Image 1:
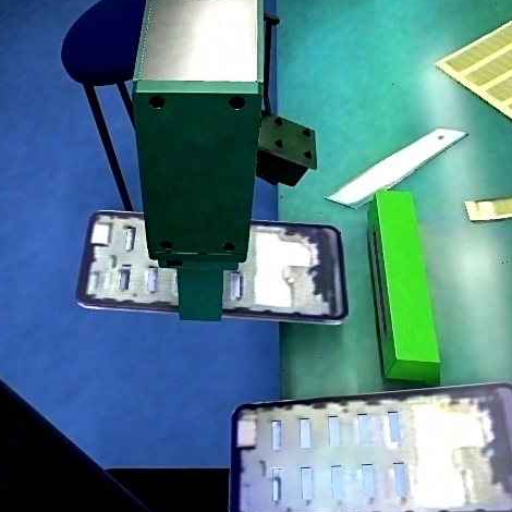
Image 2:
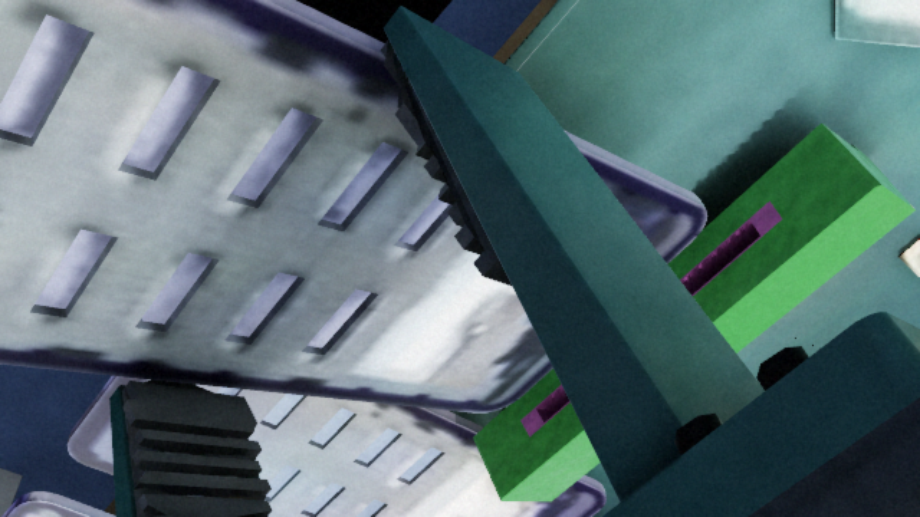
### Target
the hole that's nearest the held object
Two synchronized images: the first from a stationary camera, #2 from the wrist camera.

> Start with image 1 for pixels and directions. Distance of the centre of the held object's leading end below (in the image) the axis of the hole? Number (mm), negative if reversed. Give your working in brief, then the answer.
Leading end at (345, 273), hole at (379, 280)
Gap along the axis ≈ 21.5 mm
Pushed straight in, it lands at (380, 275)
Its miss has a component of 4.6 px toward the top of the picture
Scale that way ≈ 1.63 px/mm
Offset = 4.6 / 1.63 = 2.8 mm
So: -2.8

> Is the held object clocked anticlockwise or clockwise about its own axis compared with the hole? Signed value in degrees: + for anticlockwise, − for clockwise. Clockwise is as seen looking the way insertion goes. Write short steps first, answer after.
Across its leading end, its midline runs from (341, 232) to (349, 317)
Matched to the hole, that would run from (341, 232) to (349, 317)
So it's rolled about 0°
So: 0

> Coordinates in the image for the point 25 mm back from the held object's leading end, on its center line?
(304, 270)

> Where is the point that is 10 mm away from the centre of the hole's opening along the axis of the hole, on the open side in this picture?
(363, 279)

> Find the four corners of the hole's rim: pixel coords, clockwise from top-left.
(375, 230), (387, 330), (384, 335), (372, 235)

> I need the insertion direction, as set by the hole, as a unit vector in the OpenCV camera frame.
[1.00, 0.08, -0.03]

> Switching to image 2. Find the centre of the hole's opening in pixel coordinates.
(639, 329)

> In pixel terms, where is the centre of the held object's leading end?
(599, 318)

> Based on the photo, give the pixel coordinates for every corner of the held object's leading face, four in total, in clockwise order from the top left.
(508, 394), (698, 218), (706, 229), (513, 405)

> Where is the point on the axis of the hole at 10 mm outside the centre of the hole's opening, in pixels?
(617, 323)

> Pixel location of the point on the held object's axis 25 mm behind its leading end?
(532, 301)

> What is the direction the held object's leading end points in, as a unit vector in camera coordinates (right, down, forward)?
[0.70, 0.20, 0.69]

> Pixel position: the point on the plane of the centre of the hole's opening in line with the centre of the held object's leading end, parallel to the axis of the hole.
(648, 331)
